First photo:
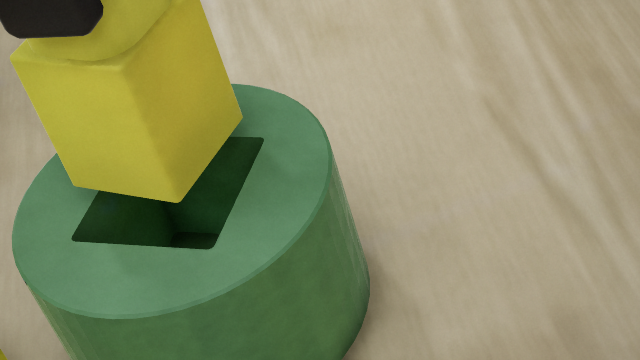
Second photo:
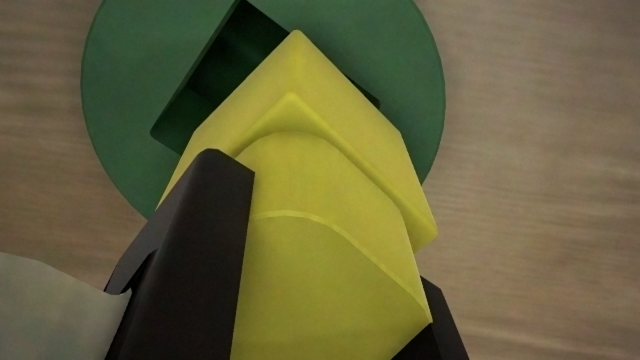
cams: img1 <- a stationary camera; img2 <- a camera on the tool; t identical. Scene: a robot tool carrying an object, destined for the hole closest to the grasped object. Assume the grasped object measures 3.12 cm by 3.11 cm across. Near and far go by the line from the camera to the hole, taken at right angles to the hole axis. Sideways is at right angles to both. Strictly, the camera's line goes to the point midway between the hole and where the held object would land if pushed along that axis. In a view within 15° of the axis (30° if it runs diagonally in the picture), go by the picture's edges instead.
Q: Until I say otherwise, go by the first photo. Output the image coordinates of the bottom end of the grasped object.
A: x=158, y=151
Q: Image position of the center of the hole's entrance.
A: x=169, y=188
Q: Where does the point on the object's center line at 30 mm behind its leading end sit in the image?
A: x=114, y=49
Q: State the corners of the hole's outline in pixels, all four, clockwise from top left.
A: x=131, y=134, x=265, y=137, x=212, y=250, x=69, y=241
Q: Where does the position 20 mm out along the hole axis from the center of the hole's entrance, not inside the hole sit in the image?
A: x=141, y=124
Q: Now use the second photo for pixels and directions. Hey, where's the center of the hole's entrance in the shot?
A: x=263, y=119
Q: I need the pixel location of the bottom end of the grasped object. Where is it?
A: x=297, y=134
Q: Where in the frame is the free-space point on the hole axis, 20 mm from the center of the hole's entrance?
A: x=252, y=158
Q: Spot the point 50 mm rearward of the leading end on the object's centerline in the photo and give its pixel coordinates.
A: x=289, y=289
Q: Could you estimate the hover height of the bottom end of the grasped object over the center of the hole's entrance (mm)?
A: 5.5 mm
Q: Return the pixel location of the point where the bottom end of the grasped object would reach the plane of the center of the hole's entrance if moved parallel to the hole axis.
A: x=298, y=124
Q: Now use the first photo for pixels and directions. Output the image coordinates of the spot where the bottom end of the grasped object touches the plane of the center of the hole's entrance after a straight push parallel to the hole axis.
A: x=166, y=168
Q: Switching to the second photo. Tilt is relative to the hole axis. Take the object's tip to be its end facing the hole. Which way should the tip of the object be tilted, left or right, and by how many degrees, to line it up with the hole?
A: Right, 2 degrees
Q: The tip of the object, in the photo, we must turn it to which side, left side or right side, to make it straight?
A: right
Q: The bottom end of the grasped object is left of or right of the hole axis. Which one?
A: right
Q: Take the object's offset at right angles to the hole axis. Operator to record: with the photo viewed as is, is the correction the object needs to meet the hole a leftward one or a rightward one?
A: Leftward
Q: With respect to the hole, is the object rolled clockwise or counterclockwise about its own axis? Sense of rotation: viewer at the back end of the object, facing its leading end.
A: clockwise
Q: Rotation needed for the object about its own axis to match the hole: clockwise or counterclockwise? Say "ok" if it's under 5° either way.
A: counterclockwise
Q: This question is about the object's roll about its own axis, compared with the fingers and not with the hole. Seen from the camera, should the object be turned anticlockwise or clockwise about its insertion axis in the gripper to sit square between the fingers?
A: Anticlockwise
